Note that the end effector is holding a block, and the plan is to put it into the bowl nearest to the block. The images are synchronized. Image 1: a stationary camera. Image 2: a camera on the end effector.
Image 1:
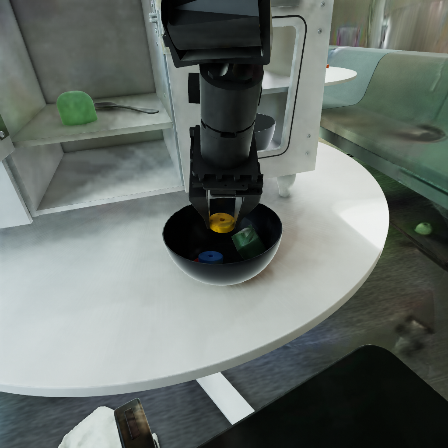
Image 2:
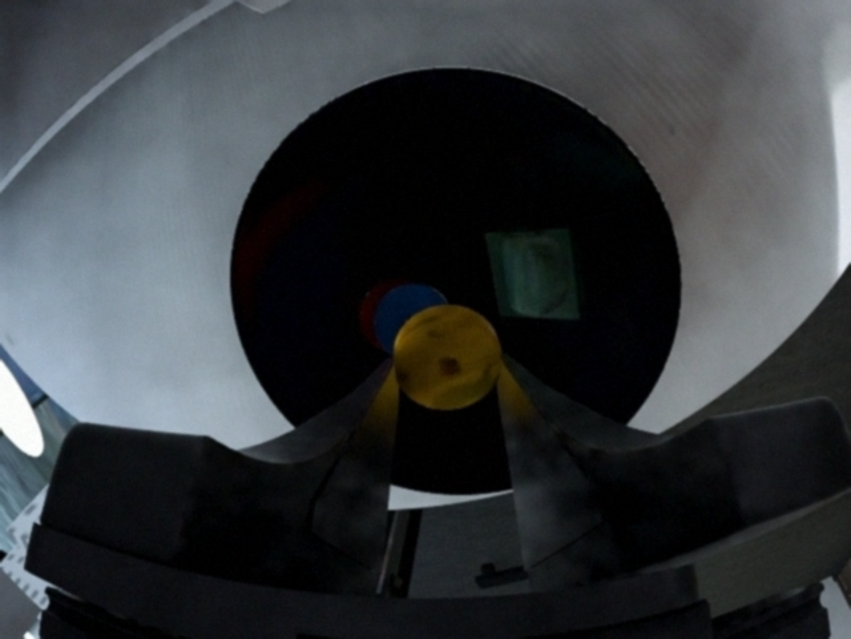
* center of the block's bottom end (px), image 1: [221, 225]
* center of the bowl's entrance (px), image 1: [222, 225]
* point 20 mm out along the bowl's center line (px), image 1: [221, 213]
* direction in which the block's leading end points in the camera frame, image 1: [-0.07, 0.81, 0.58]
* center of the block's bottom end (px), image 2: [446, 351]
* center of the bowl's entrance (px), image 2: [448, 323]
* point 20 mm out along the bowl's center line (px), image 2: [444, 349]
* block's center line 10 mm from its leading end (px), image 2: [448, 366]
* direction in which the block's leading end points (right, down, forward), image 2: [-0.01, -0.44, 0.90]
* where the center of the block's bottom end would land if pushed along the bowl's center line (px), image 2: [447, 344]
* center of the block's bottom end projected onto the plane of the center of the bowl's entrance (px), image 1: [221, 228]
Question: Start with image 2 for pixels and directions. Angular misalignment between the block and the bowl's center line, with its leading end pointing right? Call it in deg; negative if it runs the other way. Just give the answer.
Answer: -7
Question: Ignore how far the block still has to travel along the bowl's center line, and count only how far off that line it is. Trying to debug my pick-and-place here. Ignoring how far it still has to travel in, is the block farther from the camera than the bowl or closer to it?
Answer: Farther
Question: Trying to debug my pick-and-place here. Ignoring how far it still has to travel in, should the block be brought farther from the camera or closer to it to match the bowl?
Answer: Closer
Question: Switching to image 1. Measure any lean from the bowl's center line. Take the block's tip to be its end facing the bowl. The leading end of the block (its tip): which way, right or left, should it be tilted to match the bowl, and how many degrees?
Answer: Right, 7°
